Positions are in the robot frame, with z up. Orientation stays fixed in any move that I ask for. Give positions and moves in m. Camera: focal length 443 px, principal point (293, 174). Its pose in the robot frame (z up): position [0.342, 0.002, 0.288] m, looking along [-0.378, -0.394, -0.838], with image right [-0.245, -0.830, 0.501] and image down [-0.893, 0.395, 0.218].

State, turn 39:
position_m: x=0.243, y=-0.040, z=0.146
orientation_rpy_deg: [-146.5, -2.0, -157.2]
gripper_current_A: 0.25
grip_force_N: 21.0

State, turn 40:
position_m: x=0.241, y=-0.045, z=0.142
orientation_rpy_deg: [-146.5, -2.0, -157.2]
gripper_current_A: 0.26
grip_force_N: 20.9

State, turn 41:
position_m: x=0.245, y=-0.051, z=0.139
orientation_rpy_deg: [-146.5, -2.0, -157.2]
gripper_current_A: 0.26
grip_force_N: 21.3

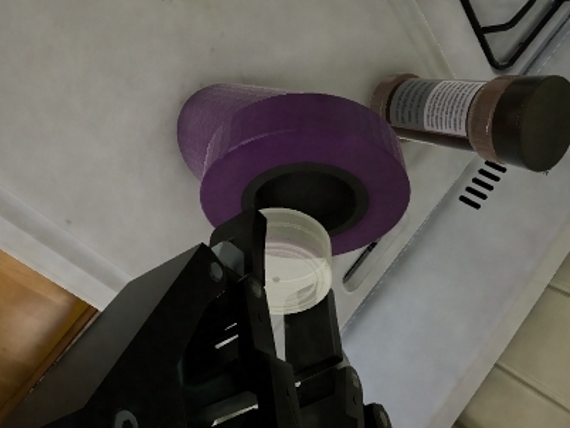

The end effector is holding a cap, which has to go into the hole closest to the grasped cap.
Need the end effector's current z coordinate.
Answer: 0.139 m
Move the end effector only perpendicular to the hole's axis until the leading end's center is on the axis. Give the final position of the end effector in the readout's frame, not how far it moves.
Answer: x=0.241, y=-0.061, z=0.144
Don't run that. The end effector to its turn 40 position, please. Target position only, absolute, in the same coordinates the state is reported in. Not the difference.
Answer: x=0.241, y=-0.045, z=0.142
